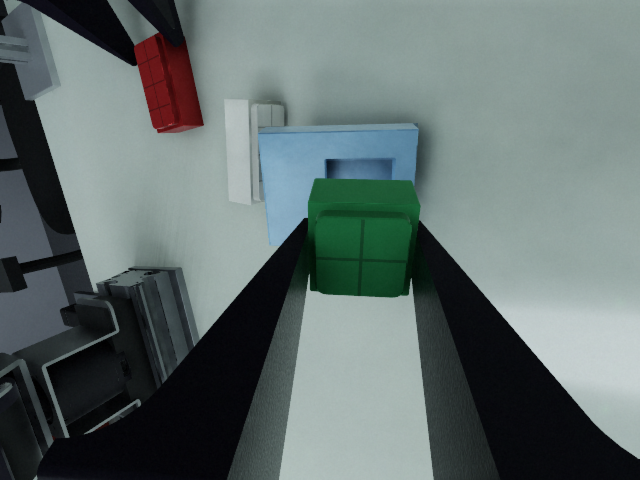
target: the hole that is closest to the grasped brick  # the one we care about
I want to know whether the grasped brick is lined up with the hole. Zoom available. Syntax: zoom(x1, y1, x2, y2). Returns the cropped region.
zoom(240, 70, 500, 330)
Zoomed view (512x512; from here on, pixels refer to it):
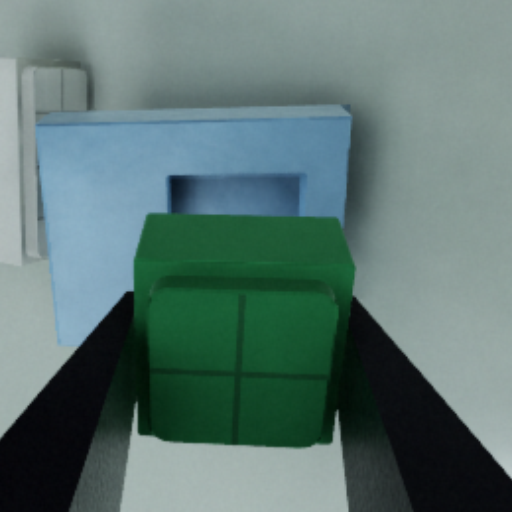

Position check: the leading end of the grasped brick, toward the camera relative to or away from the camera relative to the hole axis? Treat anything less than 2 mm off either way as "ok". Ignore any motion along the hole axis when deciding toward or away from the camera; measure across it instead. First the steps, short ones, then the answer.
Leading end at x=237, y=301, hole at x=235, y=241
Gap along the axis ≈ 63.3 mm
Pushed straight in, it lands at x=231, y=205
Its miss has a component of 36.2 px toward the camera
Scale that way ≈ 3.8 px/mm
Offset = 36.2 / 3.8 = 9.5 mm
So: toward

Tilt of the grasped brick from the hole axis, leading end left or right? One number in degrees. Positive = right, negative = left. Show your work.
Leading end at x=237, y=301
20 mm back along its center line: x=238, y=360
If it were straight, that would be at x=240, y=352
The difference has a component of 3.0 px left
At about 6.71 px/mm, that's 3.0 / 6.71 = 0.4 mm
Its rear end leans asin(0.4 / 20) = 1° that way, so its leading end points right
So: +1

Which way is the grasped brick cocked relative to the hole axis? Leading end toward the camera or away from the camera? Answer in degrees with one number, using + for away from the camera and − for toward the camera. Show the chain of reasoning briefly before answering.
Leading end at x=237, y=301
20 mm back along its center line: x=238, y=360
If it were straight, that would be at x=240, y=352
The difference has a component of 8.0 px away from the camera
At about 5.96 px/mm, that's 8.0 / 5.96 = 1.3 mm
Its rear end leans asin(1.3 / 20) = 4° that way, so its leading end points toward the camera
So: -4

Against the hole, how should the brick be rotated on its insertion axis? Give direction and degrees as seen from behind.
Anticlockwise 2°

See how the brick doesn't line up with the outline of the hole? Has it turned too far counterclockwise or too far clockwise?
clockwise

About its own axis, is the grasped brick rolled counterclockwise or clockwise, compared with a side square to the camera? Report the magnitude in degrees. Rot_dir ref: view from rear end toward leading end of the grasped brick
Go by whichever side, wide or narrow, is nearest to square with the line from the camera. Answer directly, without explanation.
clockwise, 3°

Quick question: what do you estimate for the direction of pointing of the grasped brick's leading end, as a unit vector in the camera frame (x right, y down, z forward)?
[0.09, -0.48, 0.87]

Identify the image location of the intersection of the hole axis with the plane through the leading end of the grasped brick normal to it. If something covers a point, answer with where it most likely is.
x=243, y=350

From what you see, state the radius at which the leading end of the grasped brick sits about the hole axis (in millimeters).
9.5 mm
